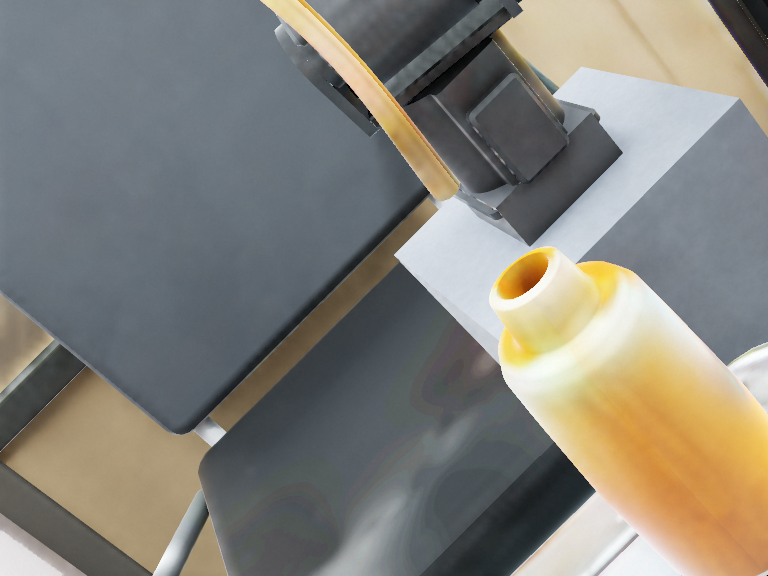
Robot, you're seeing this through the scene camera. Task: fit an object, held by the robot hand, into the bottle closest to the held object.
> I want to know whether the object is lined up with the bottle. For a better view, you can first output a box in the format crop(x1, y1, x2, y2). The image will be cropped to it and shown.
crop(320, 80, 570, 330)
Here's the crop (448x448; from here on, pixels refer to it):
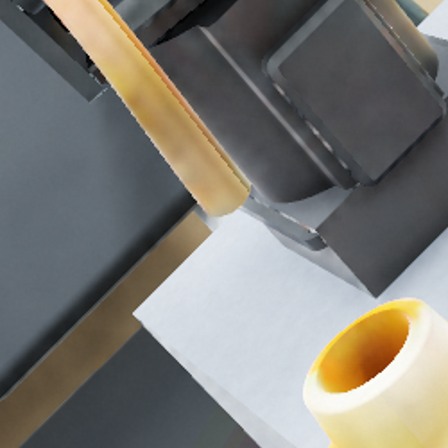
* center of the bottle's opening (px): (363, 352)
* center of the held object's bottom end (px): (232, 201)
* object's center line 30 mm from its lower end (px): (82, 44)
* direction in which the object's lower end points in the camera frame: [0.62, 0.57, 0.54]
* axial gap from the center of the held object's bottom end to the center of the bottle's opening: 27.2 mm
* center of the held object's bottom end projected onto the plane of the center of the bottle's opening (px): (359, 342)
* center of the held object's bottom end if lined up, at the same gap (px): (234, 210)

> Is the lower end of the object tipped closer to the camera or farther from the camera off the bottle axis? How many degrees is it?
farther, 8.6°

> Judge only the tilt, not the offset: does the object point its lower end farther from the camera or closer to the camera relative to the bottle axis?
farther

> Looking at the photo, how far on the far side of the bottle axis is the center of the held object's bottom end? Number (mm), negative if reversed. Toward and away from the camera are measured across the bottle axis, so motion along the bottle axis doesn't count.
+2.6
